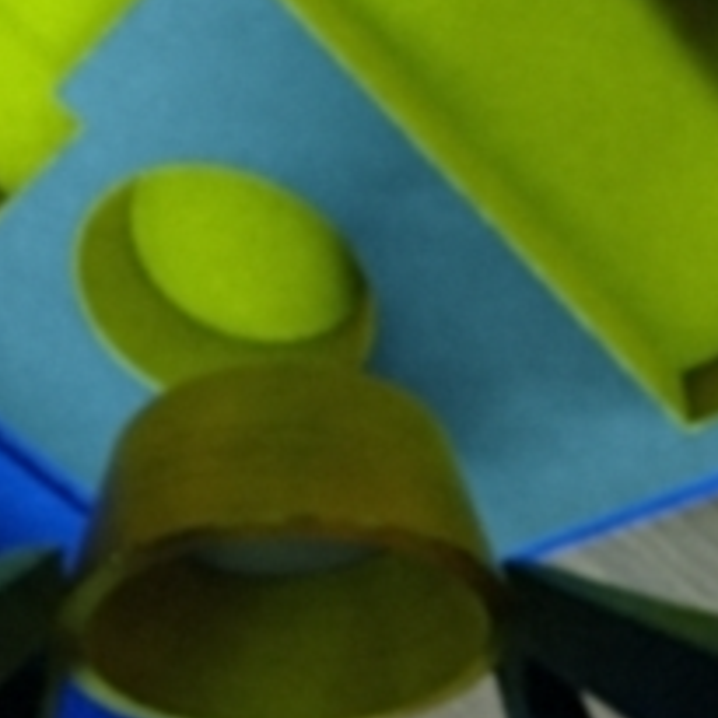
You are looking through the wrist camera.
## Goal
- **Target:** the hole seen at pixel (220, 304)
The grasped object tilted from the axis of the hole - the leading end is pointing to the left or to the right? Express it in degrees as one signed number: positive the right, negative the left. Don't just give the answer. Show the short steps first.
Leading end at (281, 474)
20 mm back along its center line: (284, 602)
If it were straight, that would be at (243, 590)
The difference has a component of 43.5 px to the right
At about 7.69 px/mm, that's 43.5 / 7.69 = 5.7 mm
Its back end leans asin(5.7 / 20) = 17° that way, so its leading end points to the left
Answer: -17
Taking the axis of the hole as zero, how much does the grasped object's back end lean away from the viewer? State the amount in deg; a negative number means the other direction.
1
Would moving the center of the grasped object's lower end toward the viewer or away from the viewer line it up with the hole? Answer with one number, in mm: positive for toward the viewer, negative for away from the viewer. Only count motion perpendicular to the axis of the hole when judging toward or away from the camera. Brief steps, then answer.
Leading end at (281, 474), hole at (220, 304)
Gap along the axis ≈ 39.7 mm
Pushed straight in, it lands at (334, 310)
Its miss has a component of 37.9 px toward the viewer
Scale that way ≈ 4.1 px/mm
Offset = 37.9 / 4.1 = 9.2 mm
Answer: -9.2
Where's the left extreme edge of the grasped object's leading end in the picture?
(109, 447)
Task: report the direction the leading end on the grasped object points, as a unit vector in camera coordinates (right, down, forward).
[-0.03, -0.67, 0.75]
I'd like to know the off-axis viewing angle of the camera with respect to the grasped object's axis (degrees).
54°
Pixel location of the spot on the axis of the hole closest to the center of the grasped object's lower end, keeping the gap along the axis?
(143, 460)
